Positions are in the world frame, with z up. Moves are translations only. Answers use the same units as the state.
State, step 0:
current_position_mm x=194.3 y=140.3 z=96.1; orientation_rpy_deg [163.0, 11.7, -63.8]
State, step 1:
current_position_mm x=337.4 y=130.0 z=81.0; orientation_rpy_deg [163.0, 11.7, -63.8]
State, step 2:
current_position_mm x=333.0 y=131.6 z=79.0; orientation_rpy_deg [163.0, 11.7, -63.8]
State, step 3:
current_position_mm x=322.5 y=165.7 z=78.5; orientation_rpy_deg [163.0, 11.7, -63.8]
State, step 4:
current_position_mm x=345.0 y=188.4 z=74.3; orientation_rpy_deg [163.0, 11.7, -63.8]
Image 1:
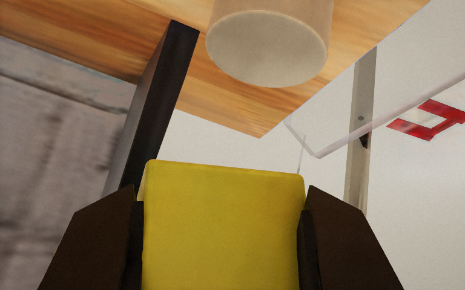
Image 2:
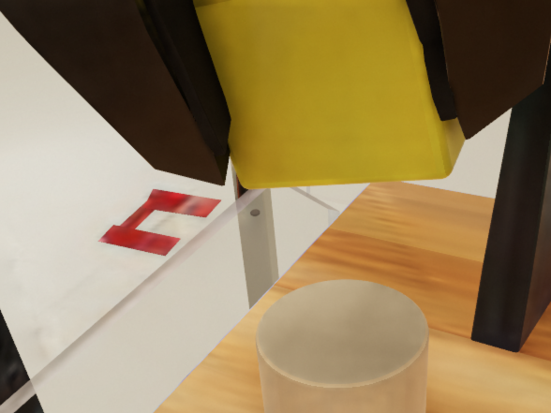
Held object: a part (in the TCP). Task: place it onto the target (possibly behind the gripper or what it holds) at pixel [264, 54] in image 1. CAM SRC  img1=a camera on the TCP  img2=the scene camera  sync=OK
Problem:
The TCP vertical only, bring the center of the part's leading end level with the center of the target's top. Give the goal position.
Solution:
x=345.0 y=188.4 z=37.3
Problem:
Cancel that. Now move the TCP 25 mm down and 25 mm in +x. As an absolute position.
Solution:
x=370.0 y=188.4 z=49.3
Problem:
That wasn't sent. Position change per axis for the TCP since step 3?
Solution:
x=22.5 y=22.7 z=-4.2
